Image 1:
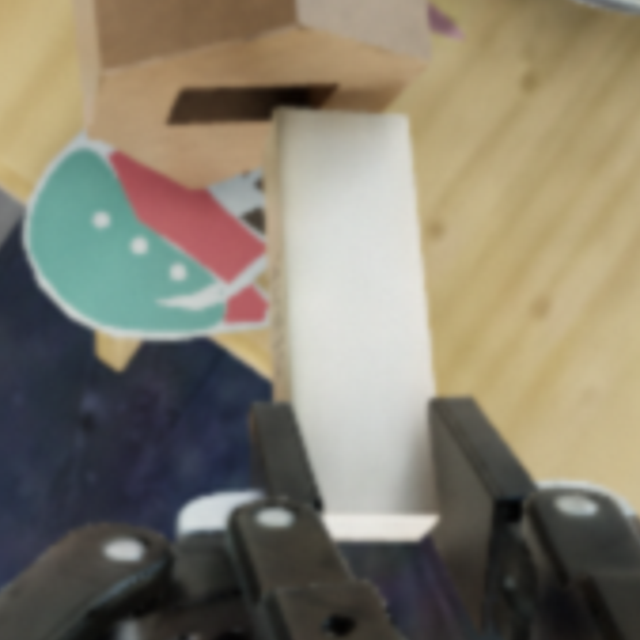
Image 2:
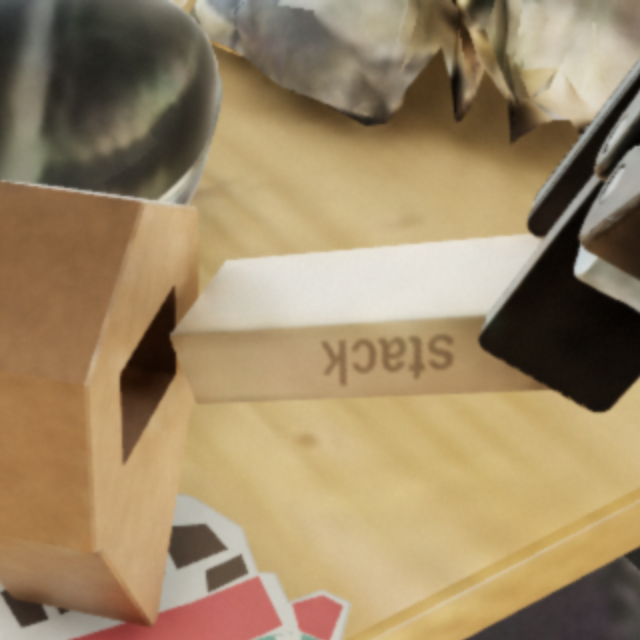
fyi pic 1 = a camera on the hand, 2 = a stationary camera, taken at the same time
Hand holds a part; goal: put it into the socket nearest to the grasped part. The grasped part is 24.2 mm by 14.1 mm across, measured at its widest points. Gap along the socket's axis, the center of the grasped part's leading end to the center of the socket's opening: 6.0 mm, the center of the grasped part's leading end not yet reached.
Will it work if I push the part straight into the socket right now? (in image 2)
Not yet. Swing the part's back end 11 deg toward the bottom of the picture and 17 deg away from the viewer, pivoting on its leading end. Roll it 2 deg clockwise, as seen from its back end. Shift the part 8.7 mm toward the bottom of the picture and 12.2 mm toward the viewer. Then slide it straight in.
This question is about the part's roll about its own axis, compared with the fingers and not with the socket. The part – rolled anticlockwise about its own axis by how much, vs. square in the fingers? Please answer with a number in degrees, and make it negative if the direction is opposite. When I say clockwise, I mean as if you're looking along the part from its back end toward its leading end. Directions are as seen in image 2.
-6
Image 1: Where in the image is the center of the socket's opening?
(249, 105)
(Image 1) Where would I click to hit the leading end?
(332, 135)
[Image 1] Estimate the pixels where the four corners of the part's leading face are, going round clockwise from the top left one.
(275, 105), (408, 114), (385, 162), (261, 155)
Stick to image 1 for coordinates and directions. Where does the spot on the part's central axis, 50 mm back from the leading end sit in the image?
(350, 385)
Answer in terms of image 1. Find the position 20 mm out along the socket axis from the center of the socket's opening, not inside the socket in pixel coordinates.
(260, 216)
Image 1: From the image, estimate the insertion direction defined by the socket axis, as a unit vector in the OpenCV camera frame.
[-0.10, -0.99, -0.03]
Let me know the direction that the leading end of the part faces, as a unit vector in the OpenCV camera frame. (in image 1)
[-0.02, -0.95, 0.31]
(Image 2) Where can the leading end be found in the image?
(210, 331)
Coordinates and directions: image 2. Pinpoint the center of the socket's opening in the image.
(149, 373)
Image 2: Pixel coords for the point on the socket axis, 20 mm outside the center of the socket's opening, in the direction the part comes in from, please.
(265, 393)
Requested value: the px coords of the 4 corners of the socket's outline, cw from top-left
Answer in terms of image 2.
(175, 283), (176, 373), (122, 468), (119, 374)
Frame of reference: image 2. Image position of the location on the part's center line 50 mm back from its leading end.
(485, 313)
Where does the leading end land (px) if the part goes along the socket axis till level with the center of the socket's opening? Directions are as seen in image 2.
(177, 326)
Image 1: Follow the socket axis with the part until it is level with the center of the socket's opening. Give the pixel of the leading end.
(329, 102)
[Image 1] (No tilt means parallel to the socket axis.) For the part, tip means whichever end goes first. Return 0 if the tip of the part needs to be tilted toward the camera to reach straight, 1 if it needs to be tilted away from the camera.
0
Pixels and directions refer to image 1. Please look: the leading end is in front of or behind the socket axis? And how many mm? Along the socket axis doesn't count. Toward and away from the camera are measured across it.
behind, 4.3 mm
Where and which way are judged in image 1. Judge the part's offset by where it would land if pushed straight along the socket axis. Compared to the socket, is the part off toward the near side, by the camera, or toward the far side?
Toward the far side, 4.3 mm.
